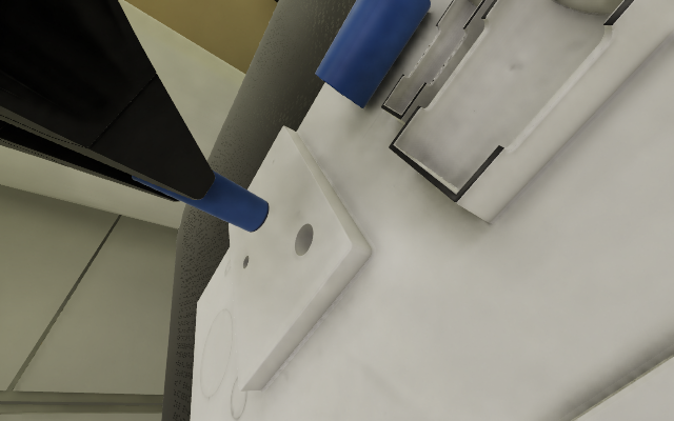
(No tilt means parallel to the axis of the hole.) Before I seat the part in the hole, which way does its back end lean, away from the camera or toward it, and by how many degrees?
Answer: Toward the camera, by 10 degrees.

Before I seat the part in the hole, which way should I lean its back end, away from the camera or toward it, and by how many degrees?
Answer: Away from the camera, by 10 degrees.

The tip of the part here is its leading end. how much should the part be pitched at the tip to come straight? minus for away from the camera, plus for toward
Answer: +10°

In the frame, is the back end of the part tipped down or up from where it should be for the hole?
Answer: up

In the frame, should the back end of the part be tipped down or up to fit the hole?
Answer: down

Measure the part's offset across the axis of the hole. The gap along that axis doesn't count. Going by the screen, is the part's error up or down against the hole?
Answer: The error is up on the screen.

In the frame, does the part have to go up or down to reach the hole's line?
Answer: It has to go down in the frame.

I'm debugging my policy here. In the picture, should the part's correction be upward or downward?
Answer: Downward
